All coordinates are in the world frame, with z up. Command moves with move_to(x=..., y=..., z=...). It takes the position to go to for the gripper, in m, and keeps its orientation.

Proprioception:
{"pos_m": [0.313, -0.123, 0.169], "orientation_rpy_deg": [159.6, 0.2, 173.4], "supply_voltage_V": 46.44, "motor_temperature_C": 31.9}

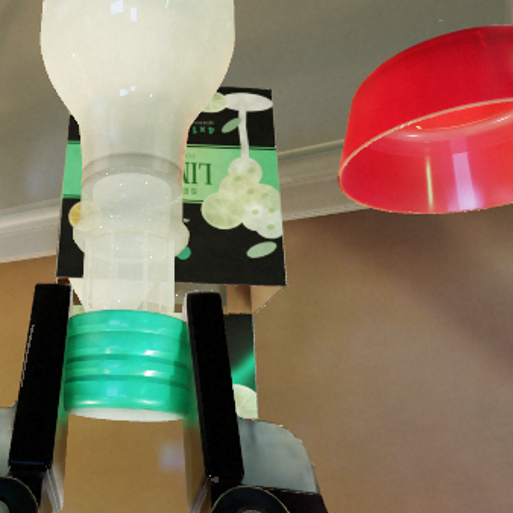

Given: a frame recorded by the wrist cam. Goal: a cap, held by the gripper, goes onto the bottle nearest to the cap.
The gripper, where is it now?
[0.313, -0.123, 0.169]
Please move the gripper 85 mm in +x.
move_to(x=0.398, y=-0.123, z=0.169)
